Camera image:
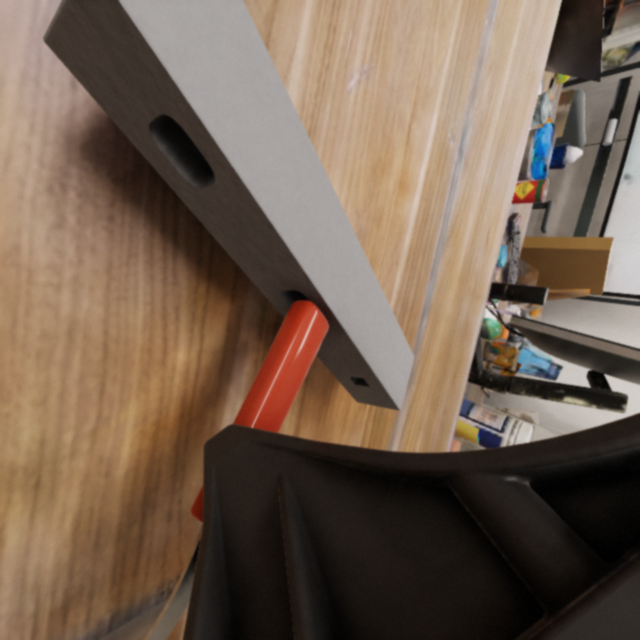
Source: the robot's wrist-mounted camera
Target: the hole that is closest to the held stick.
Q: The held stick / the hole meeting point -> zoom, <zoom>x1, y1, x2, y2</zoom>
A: <zoom>230, 240, 410, 420</zoom>
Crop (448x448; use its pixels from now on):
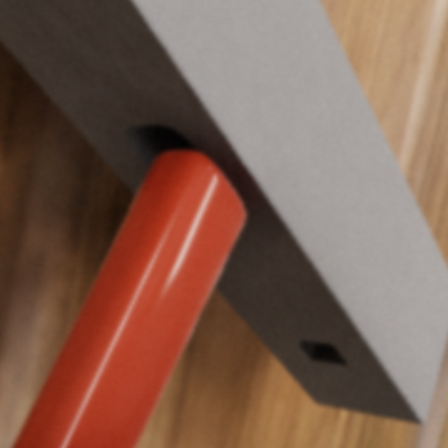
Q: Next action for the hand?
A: Move the held stick 6.2 mm left and 2.3 mm away from the camera. Then slide it straight in.
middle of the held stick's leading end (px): (207, 176)
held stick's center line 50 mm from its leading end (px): (79, 432)
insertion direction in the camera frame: [0.37, -0.79, 0.49]
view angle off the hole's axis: 60°
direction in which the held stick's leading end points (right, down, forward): [0.37, -0.79, 0.49]
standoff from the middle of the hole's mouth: 0.5 mm
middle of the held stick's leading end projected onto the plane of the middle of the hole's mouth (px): (208, 174)
